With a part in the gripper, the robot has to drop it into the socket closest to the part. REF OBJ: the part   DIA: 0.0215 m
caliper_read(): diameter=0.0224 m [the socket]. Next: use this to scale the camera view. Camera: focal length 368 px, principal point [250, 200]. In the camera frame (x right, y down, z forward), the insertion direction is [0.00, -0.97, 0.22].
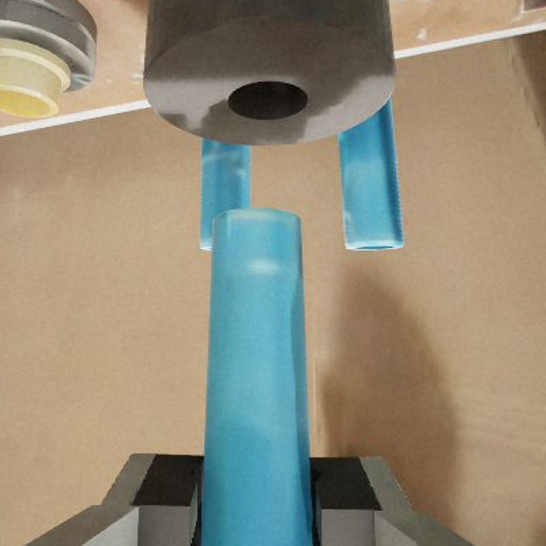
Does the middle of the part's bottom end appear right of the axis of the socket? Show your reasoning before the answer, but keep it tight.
Leading end at [256, 219], socket at [267, 102]
Gap along the axis ≈ 34.3 mm
Pushed straight in, it lands at [255, 92]
Its miss has a component of 11.9 px left
Scale that way ≈ 3.66 px/mm
Offset = 11.9 / 3.66 = 3.3 mm
Answer: No

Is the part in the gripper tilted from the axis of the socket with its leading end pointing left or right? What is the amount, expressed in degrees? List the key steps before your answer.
Leading end at [256, 219]
50 mm back along its center line: [256, 457]
If it were straight, that would be at [258, 449]
The difference has a component of 1.7 px left
At about 4.78 px/mm, that's 1.7 / 4.78 = 0.4 mm
Its back end leans asin(0.4 / 50) = 0° that way
Answer: 0°

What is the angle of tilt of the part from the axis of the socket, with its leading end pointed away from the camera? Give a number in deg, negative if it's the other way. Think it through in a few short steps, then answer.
Leading end at [256, 219]
50 mm back along its center line: [256, 457]
If it were straight, that would be at [258, 449]
The difference has a component of 9.4 px closer to the camera
At about 2.14 px/mm, that's 9.4 / 2.14 = 4.4 mm
Its back end leans asin(4.4 / 50) = 5° that way, so its leading end points farther from the camera
Answer: 5

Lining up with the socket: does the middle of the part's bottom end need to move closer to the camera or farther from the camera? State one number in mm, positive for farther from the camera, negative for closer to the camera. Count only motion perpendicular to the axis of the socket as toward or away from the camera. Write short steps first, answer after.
Leading end at [256, 219], socket at [267, 102]
Gap along the axis ≈ 34.3 mm
Pushed straight in, it lands at [255, 92]
Its miss has a component of 10.4 px closer to the camera
Scale that way ≈ 1.8 px/mm
Offset = 10.4 / 1.8 = 5.8 mm
Answer: 5.8
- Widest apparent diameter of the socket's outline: 80 px
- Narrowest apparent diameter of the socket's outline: 38 px
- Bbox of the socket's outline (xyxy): [227, 81, 308, 119]
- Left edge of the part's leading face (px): [212, 220]
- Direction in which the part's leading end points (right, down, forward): [0.01, -0.95, 0.31]
